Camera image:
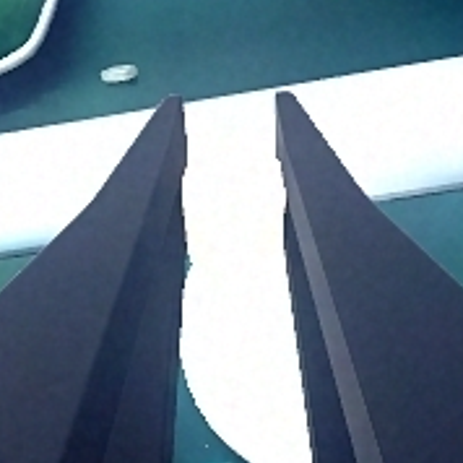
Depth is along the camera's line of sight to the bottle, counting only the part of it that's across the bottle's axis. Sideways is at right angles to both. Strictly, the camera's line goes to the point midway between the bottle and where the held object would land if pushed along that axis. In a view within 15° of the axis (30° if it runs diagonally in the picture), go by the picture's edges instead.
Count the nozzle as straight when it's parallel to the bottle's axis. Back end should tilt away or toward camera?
toward
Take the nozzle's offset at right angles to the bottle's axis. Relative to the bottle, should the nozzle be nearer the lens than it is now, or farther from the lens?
Nearer
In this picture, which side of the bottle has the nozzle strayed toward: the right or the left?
It has strayed toward the left.
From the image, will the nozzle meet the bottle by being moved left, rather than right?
No
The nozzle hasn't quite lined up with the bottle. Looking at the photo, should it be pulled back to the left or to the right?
It should be pulled back to the right.
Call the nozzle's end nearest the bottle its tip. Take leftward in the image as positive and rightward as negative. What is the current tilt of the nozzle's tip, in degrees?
9°
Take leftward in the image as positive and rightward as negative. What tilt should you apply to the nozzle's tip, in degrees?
-9°
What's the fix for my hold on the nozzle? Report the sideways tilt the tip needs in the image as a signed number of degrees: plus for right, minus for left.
9°
